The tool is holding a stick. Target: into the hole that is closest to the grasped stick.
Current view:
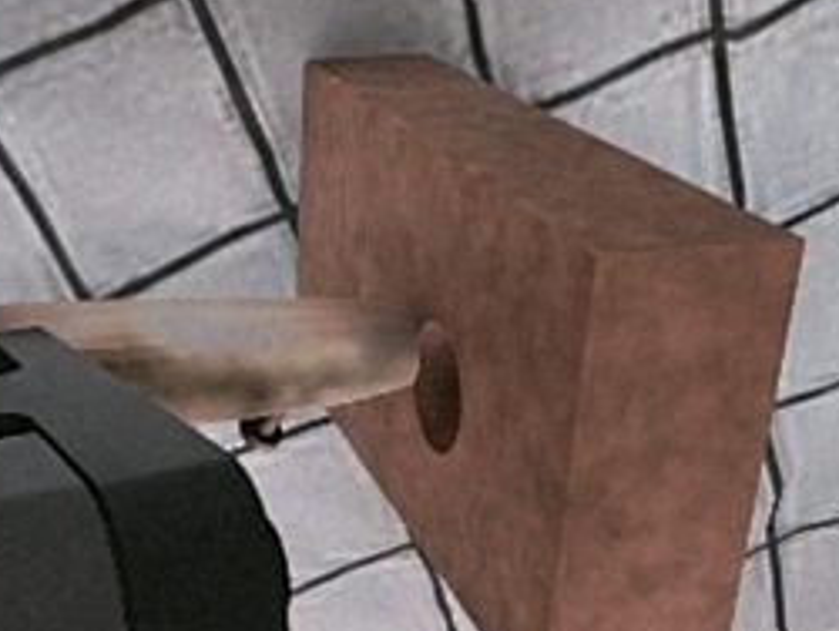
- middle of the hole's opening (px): (435, 388)
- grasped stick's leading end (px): (406, 345)
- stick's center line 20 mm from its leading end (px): (254, 357)
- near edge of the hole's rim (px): (461, 387)
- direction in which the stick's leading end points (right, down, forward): [0.99, -0.08, 0.11]
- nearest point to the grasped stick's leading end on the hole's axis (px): (422, 389)
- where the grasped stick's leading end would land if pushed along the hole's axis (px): (419, 344)
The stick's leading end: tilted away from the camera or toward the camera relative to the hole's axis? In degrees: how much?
0°
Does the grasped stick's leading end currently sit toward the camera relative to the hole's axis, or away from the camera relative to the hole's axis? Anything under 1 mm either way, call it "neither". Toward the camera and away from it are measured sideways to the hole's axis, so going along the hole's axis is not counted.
away
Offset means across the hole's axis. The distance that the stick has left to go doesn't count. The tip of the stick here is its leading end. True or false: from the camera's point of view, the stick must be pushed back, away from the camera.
False
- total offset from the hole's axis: 7 mm
